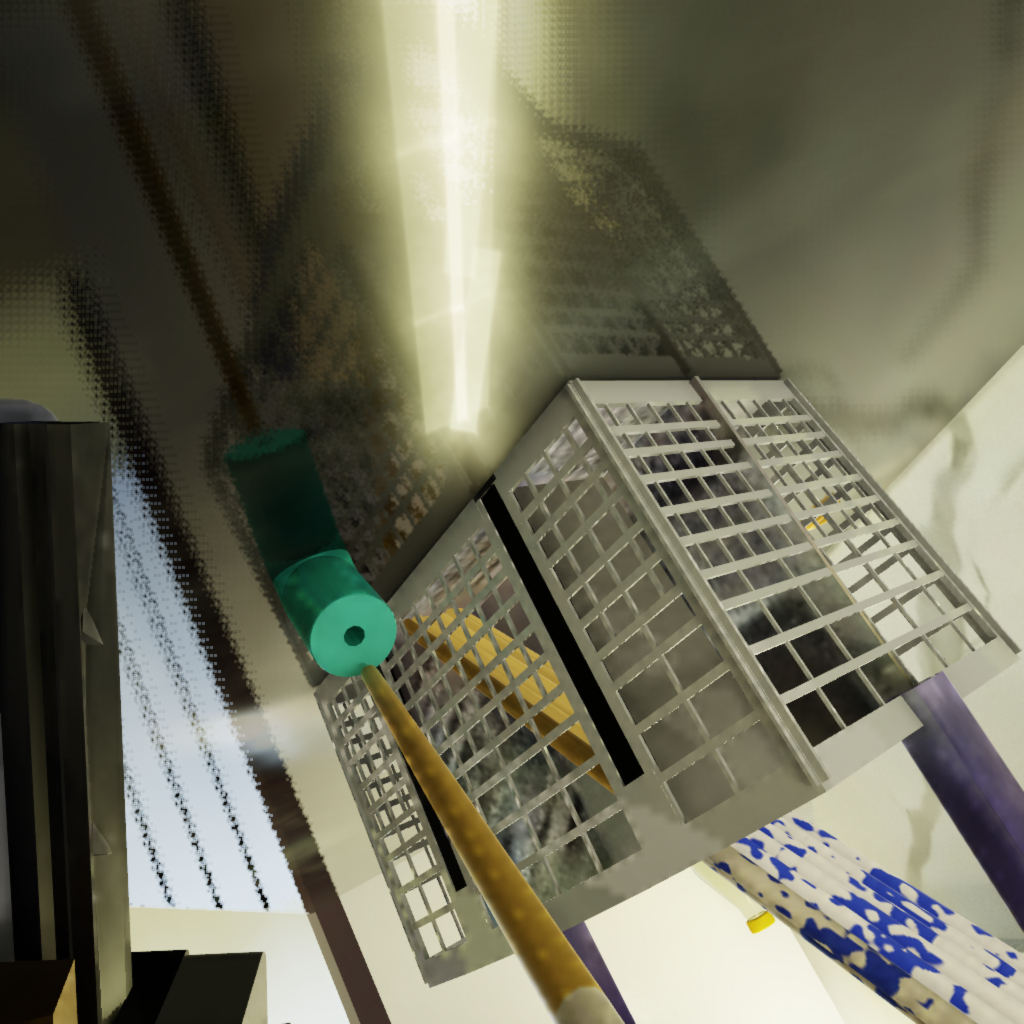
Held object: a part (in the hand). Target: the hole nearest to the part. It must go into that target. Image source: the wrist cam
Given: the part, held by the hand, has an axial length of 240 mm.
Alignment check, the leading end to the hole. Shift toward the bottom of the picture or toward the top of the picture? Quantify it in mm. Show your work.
Leading end at [368, 672], hole at [354, 636]
Gap along the axis ≈ 3.7 mm
Pushed straight in, it lands at [364, 666]
Its miss has a component of 32.2 px toward the bottom of the picture
Scale that way ≈ 3.3 px/mm
Offset = 32.2 / 3.3 = 9.8 mm
=> up, 9.8 mm
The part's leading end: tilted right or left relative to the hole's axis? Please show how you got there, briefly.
Leading end at [368, 672]
50 mm back along its center line: [408, 736]
If it were straight, that would be at [433, 762]
The difference has a component of 22.7 px left
At about 4.3 px/mm, that's 22.7 / 4.3 = 5.3 mm
Its back end leans asin(5.3 / 50) = 6° that way, so its leading end points right
=> right
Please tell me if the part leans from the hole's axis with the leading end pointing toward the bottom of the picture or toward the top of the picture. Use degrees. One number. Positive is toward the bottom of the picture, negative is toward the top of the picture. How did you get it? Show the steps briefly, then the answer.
Leading end at [368, 672]
50 mm back along its center line: [408, 736]
If it were straight, that would be at [433, 762]
The difference has a component of 30.2 px toward the top of the picture
At about 3.9 px/mm, that's 30.2 / 3.9 = 7.7 mm
Its back end leans asin(7.7 / 50) = 9° that way, so its leading end points toward the bottom of the picture
=> 9
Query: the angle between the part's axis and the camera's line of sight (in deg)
20°
